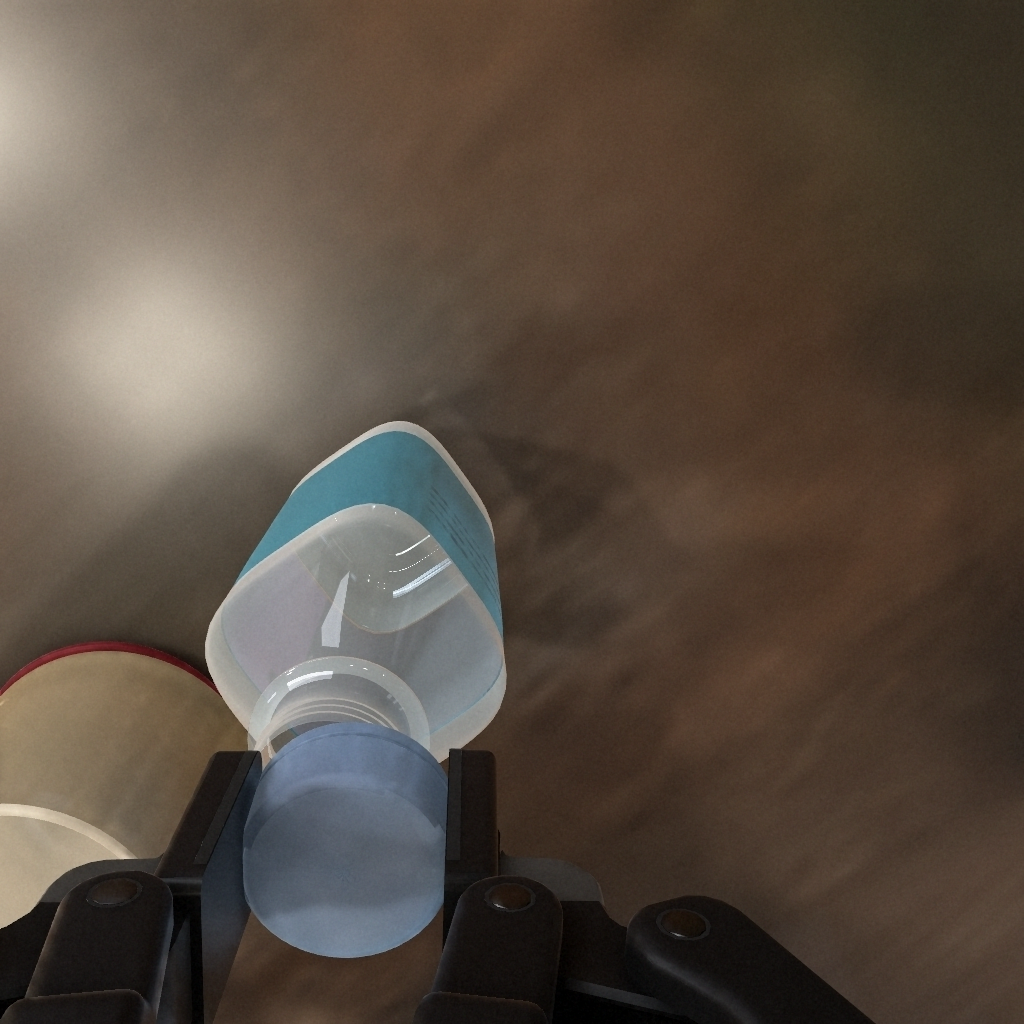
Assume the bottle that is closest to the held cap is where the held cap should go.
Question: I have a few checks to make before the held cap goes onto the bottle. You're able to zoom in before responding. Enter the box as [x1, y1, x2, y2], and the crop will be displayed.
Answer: [160, 570, 550, 960]
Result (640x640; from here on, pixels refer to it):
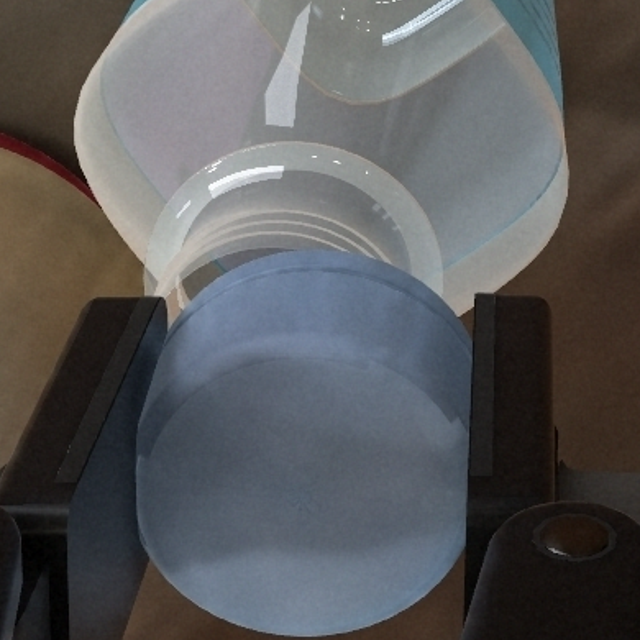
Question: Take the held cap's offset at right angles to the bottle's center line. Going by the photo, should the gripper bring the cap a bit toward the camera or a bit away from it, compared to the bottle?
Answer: A bit away from the camera, 3.0 mm.
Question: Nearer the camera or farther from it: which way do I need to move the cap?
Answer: Farther from it.
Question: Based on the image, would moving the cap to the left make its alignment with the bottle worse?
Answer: No
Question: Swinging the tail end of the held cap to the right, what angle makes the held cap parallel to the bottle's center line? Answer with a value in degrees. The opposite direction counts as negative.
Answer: -1
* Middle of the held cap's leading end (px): [320, 394]
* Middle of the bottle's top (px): [275, 359]
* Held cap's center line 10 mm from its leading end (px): [309, 457]
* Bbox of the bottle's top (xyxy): [139, 236, 409, 477]
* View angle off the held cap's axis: 33°
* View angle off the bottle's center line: 31°
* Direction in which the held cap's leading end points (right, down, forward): [-0.05, -0.29, 0.96]
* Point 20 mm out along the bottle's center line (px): [246, 478]
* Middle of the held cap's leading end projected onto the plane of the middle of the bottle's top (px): [329, 342]
